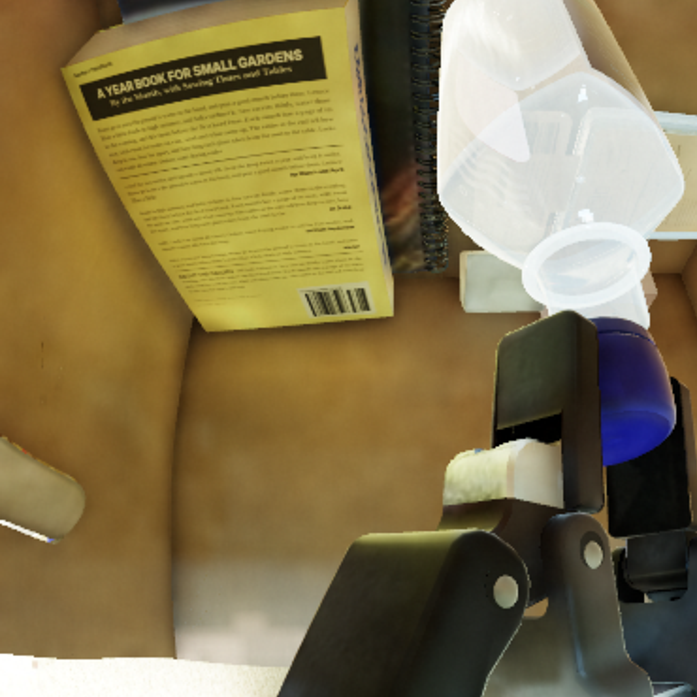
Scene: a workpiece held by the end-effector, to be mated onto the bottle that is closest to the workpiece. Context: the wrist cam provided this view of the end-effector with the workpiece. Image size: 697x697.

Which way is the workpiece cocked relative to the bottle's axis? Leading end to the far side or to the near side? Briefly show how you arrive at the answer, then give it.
If it were straight, the workpiece would be seen about 63° from end-on
It's seen about 56° from end-on
Its back end leans 63 - 56 = 7° to the near side, so its leading end points to the far side
Answer: Far side
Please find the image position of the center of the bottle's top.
[603, 331]
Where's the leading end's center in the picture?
[590, 356]
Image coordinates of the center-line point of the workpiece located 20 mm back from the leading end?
[609, 433]
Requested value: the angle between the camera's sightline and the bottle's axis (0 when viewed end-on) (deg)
60°
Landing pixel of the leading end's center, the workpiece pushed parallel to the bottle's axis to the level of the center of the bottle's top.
[585, 337]
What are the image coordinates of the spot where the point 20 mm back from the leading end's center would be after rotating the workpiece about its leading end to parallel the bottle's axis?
[609, 437]
